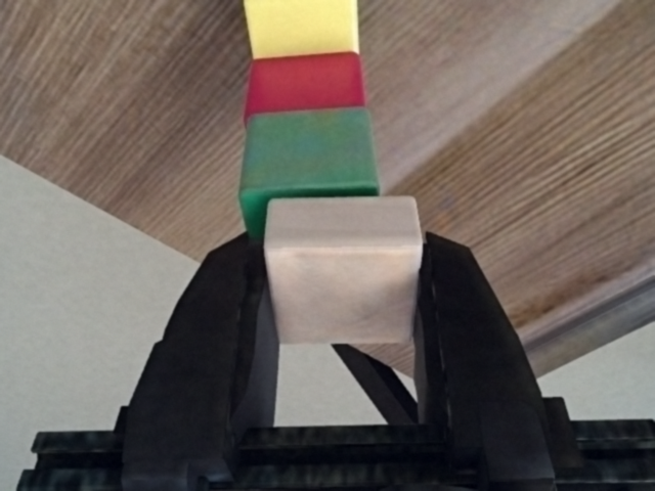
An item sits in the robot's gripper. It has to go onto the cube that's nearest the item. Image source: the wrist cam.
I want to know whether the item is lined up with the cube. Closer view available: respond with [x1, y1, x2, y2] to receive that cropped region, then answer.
[170, 20, 570, 420]
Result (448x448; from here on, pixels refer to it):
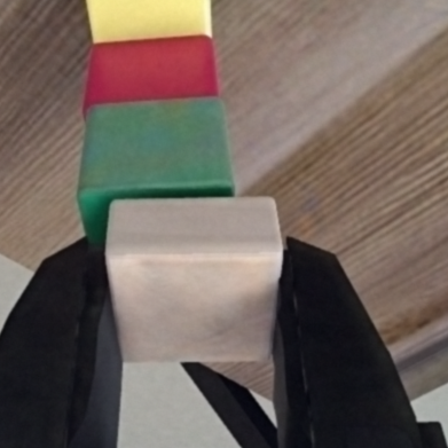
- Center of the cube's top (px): (160, 245)
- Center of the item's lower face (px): (193, 254)
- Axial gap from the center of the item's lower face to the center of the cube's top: 2.9 mm
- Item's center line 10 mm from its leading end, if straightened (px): (194, 293)
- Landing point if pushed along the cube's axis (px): (192, 243)
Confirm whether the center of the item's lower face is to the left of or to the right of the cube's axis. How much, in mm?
Right, 6.3 mm
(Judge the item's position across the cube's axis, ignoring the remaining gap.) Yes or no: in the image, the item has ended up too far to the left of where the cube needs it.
No
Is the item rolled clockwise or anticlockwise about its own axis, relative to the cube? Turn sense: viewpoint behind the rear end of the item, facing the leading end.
Clockwise
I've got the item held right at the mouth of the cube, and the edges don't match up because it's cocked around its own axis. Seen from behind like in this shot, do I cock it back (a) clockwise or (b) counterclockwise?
b
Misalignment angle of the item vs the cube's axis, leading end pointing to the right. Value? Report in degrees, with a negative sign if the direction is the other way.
1
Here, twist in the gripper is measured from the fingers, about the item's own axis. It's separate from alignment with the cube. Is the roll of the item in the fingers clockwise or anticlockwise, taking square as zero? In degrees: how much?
Clockwise, 1°
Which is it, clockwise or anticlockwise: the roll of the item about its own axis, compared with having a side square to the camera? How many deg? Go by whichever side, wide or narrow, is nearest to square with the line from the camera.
0°
